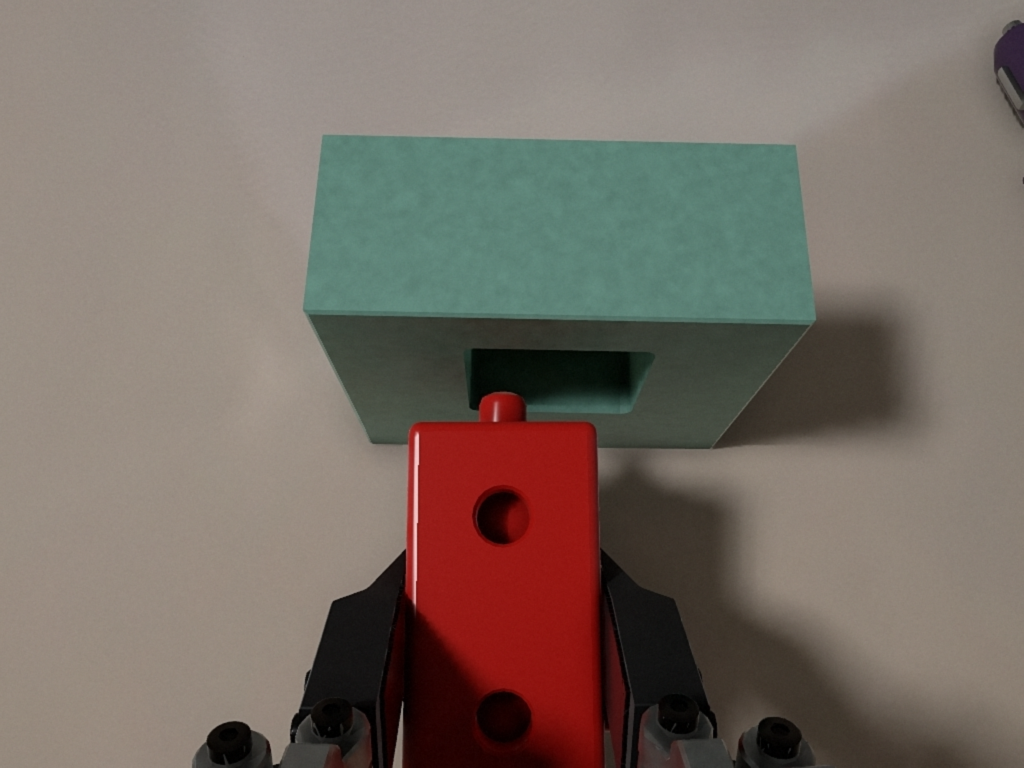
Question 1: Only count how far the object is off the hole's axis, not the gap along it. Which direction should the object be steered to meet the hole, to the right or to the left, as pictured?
It should be steered to the right.
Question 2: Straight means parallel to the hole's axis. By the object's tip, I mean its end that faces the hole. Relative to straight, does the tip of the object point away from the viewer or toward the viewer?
toward
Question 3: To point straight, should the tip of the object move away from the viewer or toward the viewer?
away
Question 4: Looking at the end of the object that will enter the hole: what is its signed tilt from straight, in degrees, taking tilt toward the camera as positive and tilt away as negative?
9°
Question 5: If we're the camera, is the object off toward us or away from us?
toward us
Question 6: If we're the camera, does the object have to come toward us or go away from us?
away from us
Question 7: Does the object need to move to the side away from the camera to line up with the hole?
Yes
